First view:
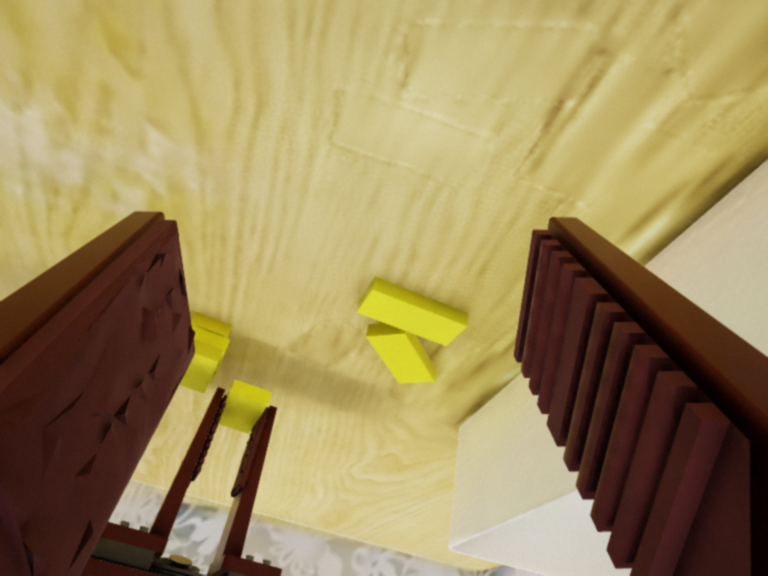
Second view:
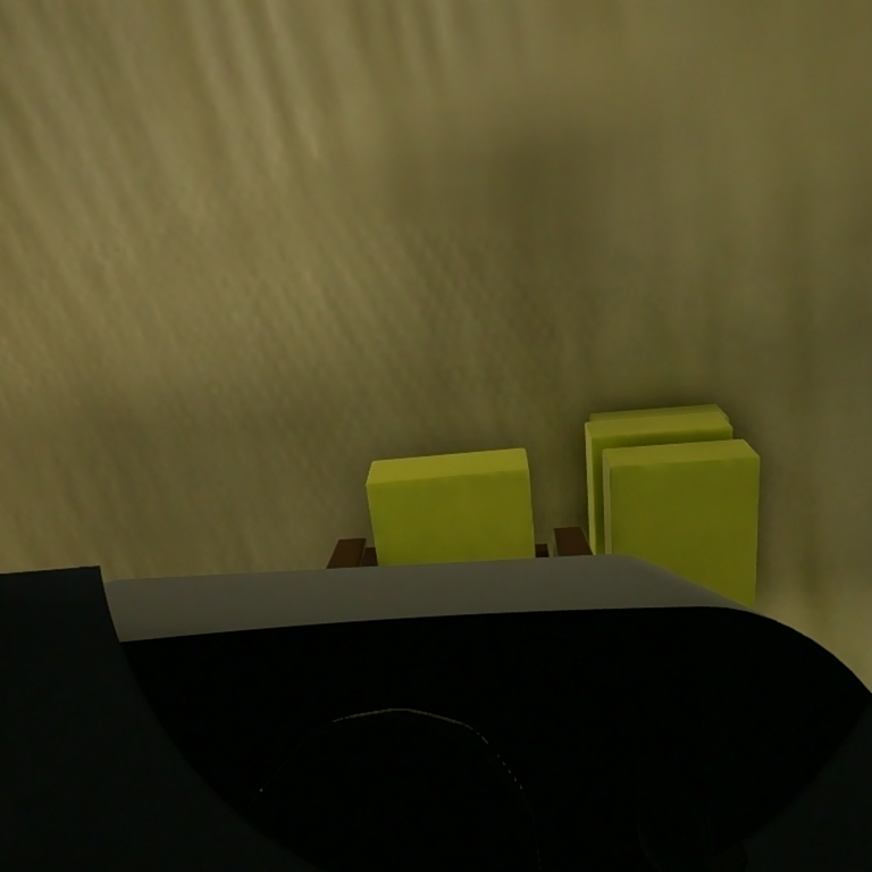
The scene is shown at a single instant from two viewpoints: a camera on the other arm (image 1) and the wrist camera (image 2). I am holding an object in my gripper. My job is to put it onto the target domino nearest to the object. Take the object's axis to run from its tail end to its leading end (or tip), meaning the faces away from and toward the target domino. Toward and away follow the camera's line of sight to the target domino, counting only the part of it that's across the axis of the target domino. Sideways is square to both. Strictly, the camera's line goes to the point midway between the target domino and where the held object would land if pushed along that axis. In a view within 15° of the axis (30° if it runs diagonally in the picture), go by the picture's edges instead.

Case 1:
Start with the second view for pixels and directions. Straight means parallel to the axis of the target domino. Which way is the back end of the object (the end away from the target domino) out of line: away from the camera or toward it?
Away from the camera

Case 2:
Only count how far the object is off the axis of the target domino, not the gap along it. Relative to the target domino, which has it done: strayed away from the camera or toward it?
toward

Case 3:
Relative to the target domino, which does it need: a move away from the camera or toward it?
away

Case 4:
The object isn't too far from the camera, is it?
No, it isn't.

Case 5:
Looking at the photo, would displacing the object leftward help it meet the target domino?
No
